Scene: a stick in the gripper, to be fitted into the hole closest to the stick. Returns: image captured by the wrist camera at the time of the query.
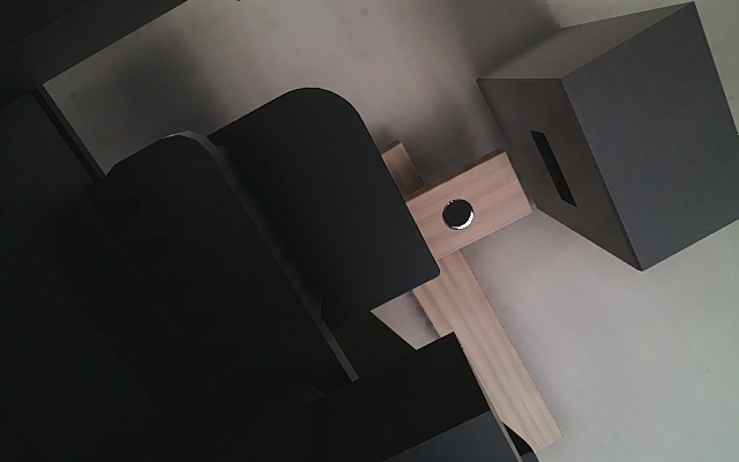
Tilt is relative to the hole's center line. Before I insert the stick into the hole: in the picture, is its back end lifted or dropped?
Lifted
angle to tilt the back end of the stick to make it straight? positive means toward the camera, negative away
+2°
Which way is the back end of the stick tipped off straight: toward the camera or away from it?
The back end is tipped away from the camera.
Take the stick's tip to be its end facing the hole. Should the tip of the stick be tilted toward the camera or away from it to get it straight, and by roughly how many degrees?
Away from the camera, 2°
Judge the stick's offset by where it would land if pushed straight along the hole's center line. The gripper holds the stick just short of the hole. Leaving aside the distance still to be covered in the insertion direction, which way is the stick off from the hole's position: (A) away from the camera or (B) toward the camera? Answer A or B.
A
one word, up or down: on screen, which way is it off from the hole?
up
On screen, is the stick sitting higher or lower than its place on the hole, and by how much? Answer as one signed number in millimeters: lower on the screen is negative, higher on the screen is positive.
+2.1 mm
